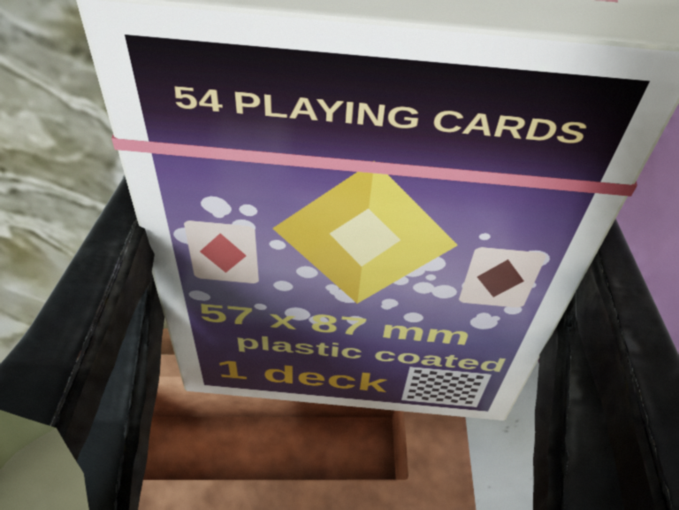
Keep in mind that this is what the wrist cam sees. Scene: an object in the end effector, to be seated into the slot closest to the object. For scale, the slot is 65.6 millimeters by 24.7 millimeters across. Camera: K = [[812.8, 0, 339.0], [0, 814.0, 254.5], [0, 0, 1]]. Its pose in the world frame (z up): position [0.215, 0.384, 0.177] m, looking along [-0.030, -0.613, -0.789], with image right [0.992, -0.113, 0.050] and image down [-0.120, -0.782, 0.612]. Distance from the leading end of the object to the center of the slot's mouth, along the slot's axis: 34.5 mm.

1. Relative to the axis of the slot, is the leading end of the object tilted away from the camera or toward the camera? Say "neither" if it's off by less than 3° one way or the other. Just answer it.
neither
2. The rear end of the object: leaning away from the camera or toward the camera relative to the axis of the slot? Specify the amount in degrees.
toward, 1°
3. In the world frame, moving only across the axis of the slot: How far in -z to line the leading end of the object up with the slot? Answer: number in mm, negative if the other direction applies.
1.4
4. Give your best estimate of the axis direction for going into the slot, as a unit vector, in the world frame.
[-0.14, -0.94, -0.29]
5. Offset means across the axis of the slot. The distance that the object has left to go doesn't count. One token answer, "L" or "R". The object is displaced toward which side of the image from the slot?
R
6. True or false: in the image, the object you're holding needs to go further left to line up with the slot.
True
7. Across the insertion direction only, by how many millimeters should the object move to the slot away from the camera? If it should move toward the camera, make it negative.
+0.9 mm
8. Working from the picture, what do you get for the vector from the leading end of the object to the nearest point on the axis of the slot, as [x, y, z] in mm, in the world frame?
[-17.4, 3.1, -1.4]
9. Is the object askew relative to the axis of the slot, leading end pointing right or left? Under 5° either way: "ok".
ok
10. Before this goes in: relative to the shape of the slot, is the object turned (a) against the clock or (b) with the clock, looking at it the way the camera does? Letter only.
b
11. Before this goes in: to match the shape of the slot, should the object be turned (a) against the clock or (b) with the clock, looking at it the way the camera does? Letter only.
a
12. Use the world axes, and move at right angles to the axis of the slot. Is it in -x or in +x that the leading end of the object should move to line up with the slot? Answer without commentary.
-x
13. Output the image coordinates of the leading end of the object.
(348,360)
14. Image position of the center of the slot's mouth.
(261,426)
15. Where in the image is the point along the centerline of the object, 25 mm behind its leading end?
(356,293)
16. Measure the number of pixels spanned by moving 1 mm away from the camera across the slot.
4.1
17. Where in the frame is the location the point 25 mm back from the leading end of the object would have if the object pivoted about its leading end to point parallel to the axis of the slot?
(357,290)
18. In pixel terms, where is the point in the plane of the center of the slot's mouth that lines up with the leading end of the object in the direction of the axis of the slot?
(339,431)
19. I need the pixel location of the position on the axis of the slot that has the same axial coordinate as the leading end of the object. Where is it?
(256,354)
